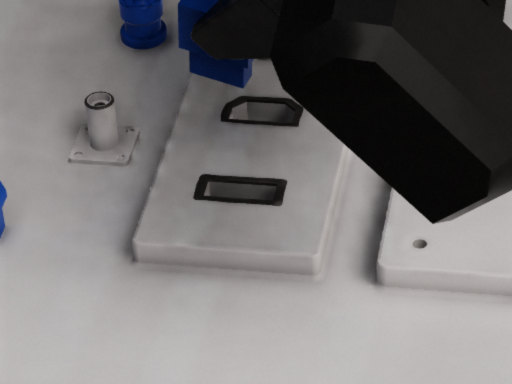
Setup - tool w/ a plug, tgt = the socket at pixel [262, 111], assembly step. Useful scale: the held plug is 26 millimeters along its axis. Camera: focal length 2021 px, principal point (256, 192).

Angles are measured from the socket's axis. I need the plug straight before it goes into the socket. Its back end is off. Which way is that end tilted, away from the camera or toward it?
Toward the camera.
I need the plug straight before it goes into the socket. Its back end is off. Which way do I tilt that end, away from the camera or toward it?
Away from the camera.
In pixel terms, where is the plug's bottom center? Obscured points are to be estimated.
(222, 71)
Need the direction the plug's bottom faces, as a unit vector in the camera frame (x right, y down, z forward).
[-0.01, 0.69, 0.72]
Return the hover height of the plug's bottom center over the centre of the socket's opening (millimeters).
15
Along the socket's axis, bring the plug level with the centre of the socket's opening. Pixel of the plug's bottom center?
(225, 114)
